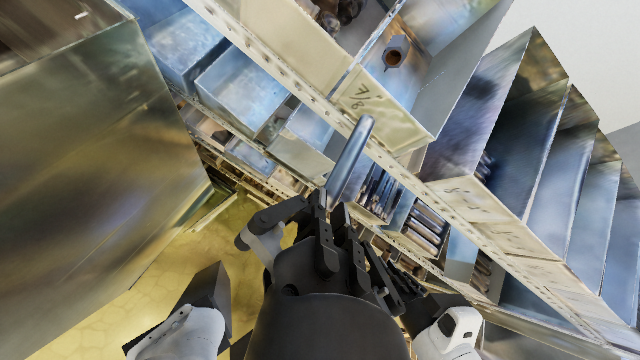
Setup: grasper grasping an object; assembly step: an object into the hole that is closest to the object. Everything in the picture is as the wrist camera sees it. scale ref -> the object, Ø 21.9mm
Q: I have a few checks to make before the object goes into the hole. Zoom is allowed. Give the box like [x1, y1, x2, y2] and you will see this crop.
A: [290, 0, 500, 210]
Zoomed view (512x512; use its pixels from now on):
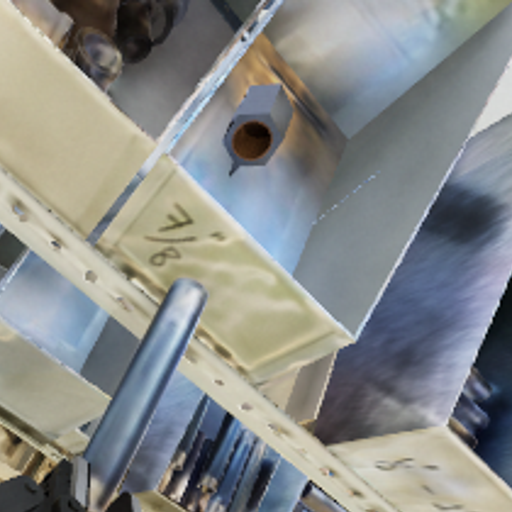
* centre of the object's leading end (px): [190, 291]
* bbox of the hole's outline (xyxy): [233, 122, 270, 158]
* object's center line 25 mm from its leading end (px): [170, 329]
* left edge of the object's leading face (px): [172, 283]
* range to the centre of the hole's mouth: 37.4 cm
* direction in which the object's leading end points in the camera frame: [0.45, -0.86, 0.23]
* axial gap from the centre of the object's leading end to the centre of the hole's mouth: 13.98 cm
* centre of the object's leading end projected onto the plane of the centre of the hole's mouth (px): [254, 132]
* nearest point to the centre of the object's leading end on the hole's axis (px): [188, 298]
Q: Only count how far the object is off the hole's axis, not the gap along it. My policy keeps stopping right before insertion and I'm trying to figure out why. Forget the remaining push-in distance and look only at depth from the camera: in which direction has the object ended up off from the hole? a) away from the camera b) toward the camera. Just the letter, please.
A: b
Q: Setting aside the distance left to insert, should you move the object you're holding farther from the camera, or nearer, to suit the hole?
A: Farther
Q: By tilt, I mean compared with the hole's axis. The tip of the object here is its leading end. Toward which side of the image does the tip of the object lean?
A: Right
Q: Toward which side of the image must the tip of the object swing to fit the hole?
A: Left
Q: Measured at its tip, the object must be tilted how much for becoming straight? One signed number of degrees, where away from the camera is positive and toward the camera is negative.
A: +8°
